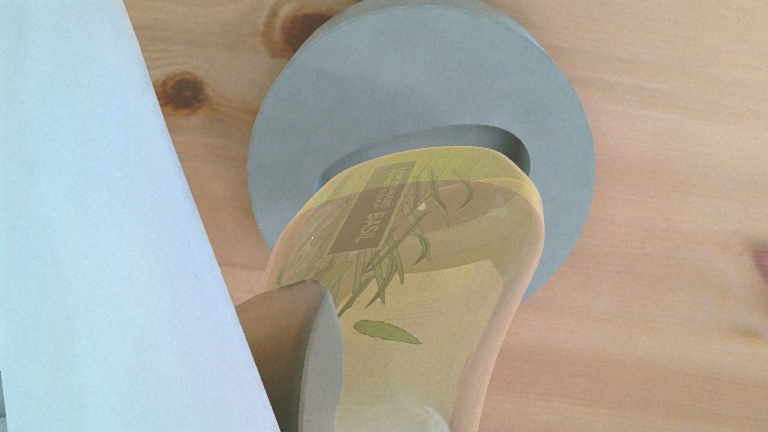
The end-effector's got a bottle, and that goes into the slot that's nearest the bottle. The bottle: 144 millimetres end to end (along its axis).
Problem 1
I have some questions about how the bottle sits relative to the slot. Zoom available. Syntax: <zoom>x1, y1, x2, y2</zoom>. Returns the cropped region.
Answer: <zoom>80, 22, 490, 432</zoom>
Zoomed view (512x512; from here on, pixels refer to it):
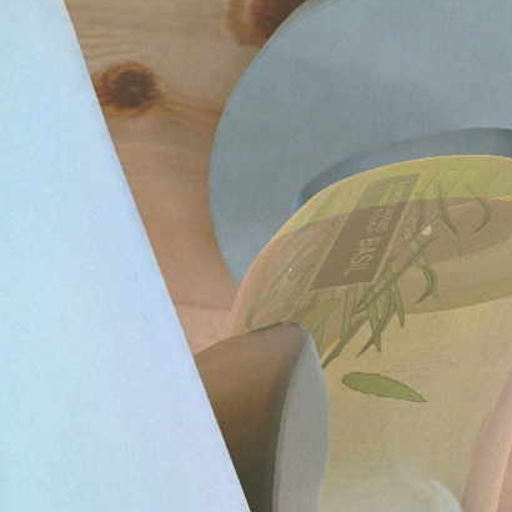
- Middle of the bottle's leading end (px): (427, 225)
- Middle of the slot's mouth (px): (424, 201)
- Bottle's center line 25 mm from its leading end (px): (408, 270)
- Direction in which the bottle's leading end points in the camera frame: [0.21, -0.42, 0.88]
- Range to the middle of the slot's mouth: 27.0 cm
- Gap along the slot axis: 30 mm
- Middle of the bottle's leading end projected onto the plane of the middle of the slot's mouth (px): (426, 186)

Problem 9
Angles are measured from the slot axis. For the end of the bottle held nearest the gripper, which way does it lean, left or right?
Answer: left

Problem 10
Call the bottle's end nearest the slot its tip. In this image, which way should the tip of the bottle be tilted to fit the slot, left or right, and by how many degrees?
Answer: Left, 10 degrees

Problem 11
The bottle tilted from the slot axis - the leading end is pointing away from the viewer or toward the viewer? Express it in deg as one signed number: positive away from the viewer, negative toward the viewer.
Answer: -3

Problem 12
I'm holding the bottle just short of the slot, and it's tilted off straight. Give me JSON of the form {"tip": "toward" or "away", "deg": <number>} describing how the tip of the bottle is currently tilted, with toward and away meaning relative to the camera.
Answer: {"tip": "toward", "deg": 3}

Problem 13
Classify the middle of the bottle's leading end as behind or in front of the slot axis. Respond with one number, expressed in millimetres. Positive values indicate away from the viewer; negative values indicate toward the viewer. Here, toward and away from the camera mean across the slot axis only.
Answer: -4

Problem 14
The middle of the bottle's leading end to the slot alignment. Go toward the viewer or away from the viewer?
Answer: Away
